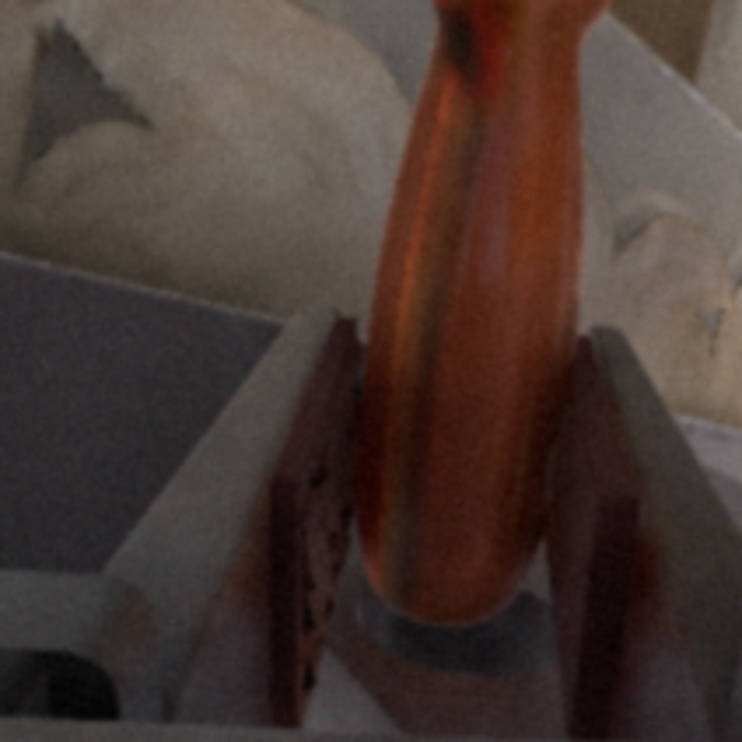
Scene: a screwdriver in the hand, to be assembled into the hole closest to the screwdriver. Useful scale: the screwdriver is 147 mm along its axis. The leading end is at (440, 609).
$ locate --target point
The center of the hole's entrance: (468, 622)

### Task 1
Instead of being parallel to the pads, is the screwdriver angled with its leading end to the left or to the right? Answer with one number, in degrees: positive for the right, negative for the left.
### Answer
-3
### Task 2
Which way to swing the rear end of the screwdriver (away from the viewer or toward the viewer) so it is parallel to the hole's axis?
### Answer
away
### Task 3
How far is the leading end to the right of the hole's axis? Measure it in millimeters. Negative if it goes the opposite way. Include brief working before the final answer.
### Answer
Leading end at (440, 609), hole at (468, 622)
Gap along the axis ≈ 1.9 mm
Pushed straight in, it lands at (437, 625)
Its miss has a component of 30.1 px to the left
Scale that way ≈ 9.39 px/mm
Offset = 30.1 / 9.39 = 3.2 mm
So: -3.2
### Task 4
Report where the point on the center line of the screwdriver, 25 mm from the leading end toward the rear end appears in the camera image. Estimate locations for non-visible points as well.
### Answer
(467, 380)
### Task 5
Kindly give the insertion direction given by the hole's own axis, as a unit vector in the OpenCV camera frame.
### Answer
[-0.16, 0.92, 0.36]
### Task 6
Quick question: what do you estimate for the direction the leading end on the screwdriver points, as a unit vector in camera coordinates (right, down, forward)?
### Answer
[-0.15, 0.91, 0.39]
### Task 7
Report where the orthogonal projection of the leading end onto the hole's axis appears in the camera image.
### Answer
(470, 606)
